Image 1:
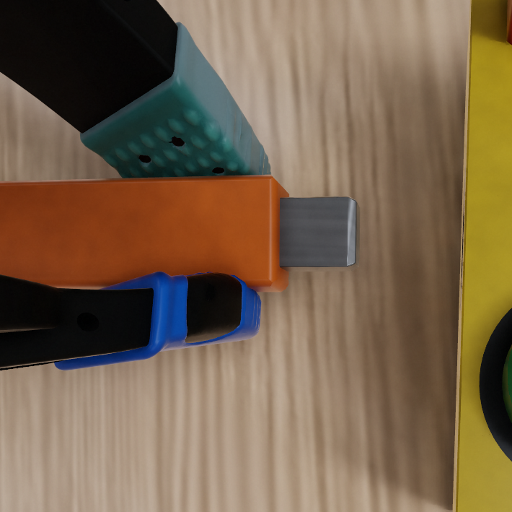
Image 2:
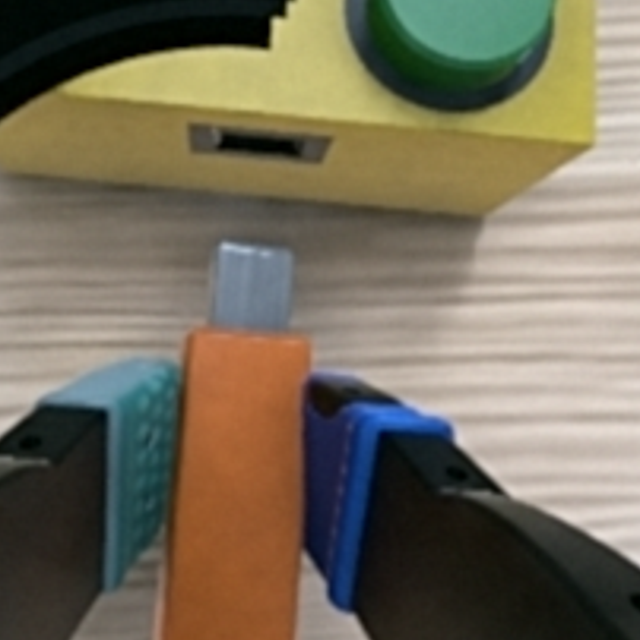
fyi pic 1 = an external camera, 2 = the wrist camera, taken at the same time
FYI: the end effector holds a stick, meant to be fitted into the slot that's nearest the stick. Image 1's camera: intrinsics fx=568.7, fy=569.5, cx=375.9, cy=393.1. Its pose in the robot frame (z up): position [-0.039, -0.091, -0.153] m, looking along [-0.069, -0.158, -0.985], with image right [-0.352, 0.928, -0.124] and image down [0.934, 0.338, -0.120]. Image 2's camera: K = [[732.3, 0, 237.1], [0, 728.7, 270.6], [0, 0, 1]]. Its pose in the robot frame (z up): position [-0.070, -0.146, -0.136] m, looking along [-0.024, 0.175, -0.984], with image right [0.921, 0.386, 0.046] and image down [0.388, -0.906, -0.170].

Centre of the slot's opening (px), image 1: (462, 242)
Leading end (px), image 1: (358, 234)
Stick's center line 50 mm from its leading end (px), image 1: (103, 237)
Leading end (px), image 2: (252, 247)
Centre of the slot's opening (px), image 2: (258, 144)
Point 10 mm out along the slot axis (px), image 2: (253, 200)
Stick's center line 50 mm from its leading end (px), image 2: (229, 572)
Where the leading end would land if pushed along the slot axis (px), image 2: (261, 135)
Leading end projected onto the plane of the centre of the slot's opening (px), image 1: (463, 234)

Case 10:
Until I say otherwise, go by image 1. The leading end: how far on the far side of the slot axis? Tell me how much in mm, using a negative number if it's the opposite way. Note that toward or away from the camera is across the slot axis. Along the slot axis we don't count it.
-4.3

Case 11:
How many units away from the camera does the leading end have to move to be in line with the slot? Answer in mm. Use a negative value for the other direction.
+4.3

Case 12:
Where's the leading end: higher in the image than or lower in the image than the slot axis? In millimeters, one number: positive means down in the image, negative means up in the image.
-1.4

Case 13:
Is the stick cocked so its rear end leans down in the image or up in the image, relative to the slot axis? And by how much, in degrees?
0 degrees

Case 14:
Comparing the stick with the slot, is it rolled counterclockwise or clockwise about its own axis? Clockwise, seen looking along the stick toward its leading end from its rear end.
Clockwise

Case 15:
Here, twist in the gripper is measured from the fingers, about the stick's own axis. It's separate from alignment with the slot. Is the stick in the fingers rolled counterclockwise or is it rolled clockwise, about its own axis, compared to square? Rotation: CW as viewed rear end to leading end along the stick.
Clockwise

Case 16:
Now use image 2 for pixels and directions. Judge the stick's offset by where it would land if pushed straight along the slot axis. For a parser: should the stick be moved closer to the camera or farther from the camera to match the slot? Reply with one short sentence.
It should be moved farther from the camera.

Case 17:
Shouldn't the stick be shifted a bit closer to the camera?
No
